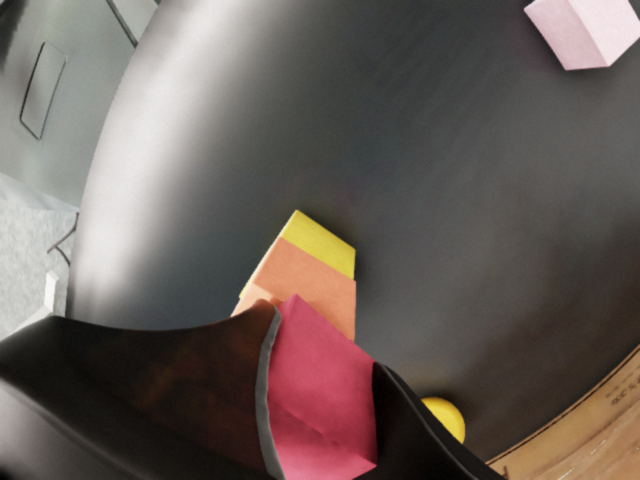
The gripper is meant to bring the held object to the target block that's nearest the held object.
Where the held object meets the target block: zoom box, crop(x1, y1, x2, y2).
crop(100, 90, 490, 480)
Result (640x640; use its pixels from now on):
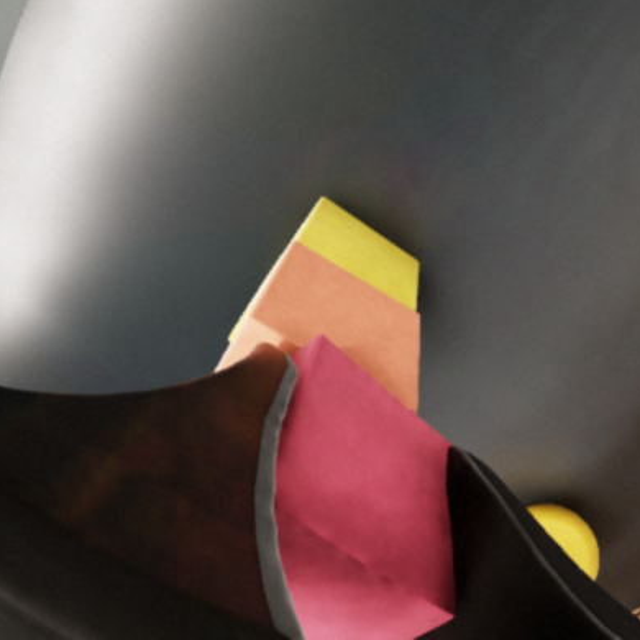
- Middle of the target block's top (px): (290, 426)
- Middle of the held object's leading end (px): (331, 444)
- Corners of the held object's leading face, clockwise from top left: (204, 427), (321, 329), (467, 454), (339, 525)
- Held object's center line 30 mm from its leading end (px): (297, 579)
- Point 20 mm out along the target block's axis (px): (263, 505)
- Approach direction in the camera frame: [0.12, -0.39, 0.91]
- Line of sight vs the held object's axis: 45°
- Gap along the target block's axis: 2.5 mm
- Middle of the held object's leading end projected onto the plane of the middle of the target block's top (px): (333, 435)

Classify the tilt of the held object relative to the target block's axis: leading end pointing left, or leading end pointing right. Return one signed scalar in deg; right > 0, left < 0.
0

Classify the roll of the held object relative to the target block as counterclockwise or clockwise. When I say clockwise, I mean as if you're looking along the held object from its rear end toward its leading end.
Clockwise

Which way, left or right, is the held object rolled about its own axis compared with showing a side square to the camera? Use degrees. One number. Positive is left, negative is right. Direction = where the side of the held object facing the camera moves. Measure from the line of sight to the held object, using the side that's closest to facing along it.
-33

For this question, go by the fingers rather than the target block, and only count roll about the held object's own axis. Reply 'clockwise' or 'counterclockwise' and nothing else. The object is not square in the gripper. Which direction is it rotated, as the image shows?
clockwise

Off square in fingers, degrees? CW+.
+12°

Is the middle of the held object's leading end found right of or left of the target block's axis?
Right

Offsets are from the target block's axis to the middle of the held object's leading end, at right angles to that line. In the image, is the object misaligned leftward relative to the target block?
No
